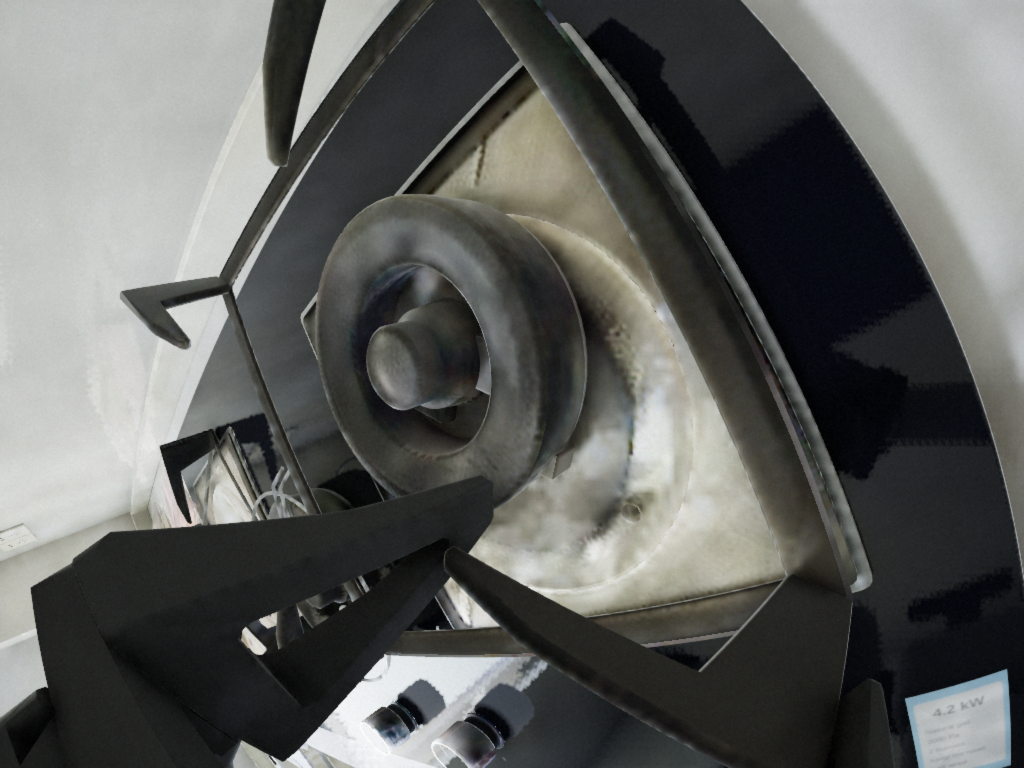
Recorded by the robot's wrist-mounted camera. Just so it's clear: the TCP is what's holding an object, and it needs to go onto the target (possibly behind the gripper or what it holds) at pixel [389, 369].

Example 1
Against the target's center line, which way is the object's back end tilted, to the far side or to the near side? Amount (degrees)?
near side, 1°
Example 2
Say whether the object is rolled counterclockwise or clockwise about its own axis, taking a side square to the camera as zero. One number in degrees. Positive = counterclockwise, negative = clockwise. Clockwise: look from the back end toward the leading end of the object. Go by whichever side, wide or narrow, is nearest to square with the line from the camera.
13
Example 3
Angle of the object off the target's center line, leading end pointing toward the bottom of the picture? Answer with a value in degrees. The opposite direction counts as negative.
0
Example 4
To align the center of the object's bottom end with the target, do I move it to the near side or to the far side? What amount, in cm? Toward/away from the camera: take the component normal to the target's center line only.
far side, 0.86 cm
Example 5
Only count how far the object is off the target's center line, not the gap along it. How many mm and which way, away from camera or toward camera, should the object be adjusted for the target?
8.6 mm away from the camera.
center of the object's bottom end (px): [399, 379]
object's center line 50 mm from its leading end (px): [275, 417]
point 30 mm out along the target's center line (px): [321, 389]
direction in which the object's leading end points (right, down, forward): [0.58, -0.23, 0.78]
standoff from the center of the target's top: 0.37 cm
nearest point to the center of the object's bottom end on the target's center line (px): [382, 371]
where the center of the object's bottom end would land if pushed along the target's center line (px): [407, 377]
